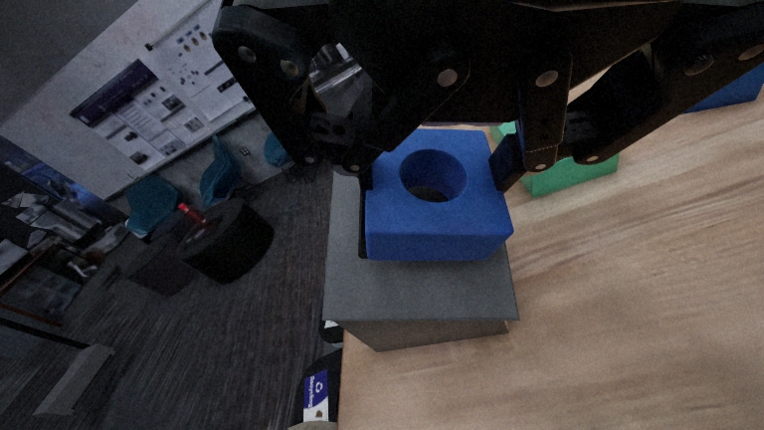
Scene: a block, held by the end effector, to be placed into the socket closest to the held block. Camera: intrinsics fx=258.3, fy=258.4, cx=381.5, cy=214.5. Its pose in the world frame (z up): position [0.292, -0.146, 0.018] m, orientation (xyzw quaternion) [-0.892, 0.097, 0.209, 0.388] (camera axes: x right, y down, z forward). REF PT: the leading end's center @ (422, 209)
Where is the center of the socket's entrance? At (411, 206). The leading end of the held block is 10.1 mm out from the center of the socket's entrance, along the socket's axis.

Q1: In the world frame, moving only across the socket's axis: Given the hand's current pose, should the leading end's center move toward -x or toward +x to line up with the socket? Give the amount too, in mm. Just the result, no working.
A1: -x, 6 mm
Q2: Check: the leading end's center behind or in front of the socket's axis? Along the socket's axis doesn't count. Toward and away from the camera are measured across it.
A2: in front
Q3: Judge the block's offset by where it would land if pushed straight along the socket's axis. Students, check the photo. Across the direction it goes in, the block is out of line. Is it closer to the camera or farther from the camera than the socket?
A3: Closer
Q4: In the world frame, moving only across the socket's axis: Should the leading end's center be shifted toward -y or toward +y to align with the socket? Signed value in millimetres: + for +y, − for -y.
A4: 6
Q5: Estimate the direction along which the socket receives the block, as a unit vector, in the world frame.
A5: [-0.34, 0.42, -0.84]
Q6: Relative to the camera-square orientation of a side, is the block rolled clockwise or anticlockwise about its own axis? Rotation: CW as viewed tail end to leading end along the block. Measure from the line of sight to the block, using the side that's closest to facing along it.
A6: anticlockwise
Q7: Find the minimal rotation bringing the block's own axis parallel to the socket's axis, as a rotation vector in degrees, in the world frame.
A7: [7, -5, -5]
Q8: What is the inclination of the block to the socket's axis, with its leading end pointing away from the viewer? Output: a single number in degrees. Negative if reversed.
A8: -9
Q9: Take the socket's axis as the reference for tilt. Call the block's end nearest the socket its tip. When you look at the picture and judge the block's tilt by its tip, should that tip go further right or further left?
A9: The tip should go further right.
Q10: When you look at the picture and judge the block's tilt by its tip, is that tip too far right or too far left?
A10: The tip is too far left.
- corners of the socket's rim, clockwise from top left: (361, 164), (458, 160), (471, 257), (357, 259)
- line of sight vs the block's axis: 33°
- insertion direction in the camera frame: [0.07, 0.37, 0.92]
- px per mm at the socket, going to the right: 1.4
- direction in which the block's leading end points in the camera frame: [-0.01, 0.51, 0.86]
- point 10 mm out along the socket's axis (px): (411, 200)
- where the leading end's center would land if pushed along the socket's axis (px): (421, 214)
